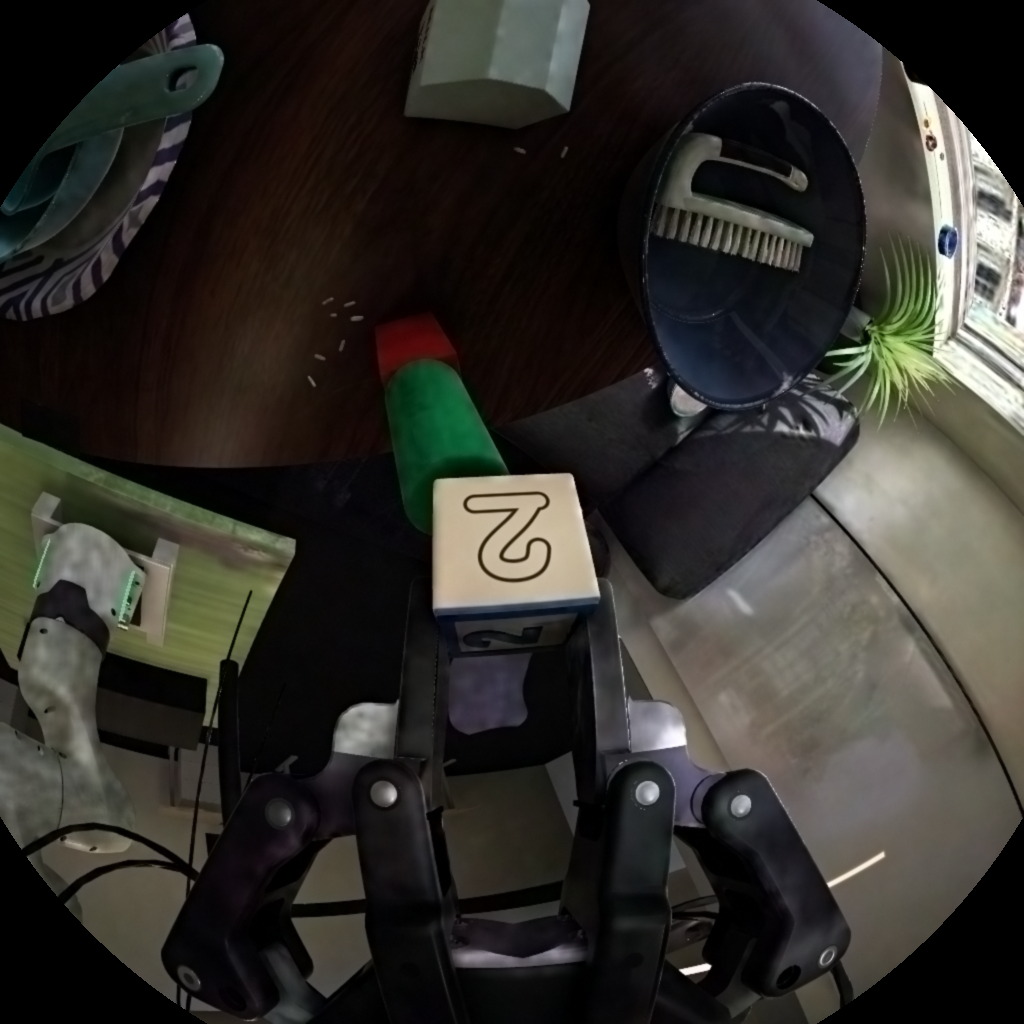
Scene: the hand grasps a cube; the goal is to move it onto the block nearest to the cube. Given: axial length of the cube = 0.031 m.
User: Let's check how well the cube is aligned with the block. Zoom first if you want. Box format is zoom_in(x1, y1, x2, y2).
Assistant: zoom_in(310, 370, 610, 670)
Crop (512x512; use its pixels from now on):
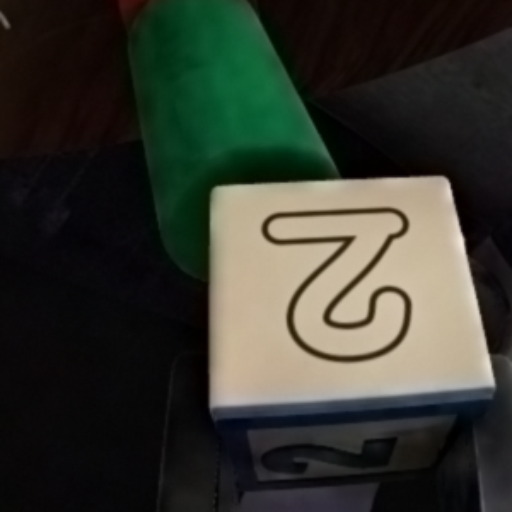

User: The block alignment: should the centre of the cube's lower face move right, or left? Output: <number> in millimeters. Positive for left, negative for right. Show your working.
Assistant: Leading end at (327, 246), block at (256, 222)
Gap along the axis ≈ 8.8 mm
Pushed straight on, it lands at (310, 207)
Its miss has a component of 55.1 px right
Scale that way ≈ 6.6 px/mm
Offset = 55.1 / 6.6 = 8.3 mm
=> 8.3

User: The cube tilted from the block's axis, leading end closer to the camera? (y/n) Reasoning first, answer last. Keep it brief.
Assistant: If it were straight, the cube would be seen about 47° from end-on
It's seen about 55° from end-on
Its back end leans 55 - 47 = 8° farther from the camera, so its leading end points closer to the camera
=> yes

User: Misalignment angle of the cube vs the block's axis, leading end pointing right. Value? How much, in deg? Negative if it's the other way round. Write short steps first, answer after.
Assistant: Leading end at (327, 246)
30 mm back along its center line: (348, 446)
If it were straight, that would be at (405, 416)
The difference has a component of 64.2 px left
At about 8.32 px/mm, that's 64.2 / 8.32 = 7.7 mm
Its back end leans asin(7.7 / 30) = 15° that way, so its leading end points right
=> 15

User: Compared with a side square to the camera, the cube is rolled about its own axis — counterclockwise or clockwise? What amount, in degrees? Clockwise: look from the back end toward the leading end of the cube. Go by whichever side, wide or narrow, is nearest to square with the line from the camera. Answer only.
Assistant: clockwise, 5°

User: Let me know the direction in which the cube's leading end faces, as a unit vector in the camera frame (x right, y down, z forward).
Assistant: [-0.10, -0.82, 0.57]

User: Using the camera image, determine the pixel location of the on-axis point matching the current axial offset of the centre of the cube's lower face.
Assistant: (270, 261)
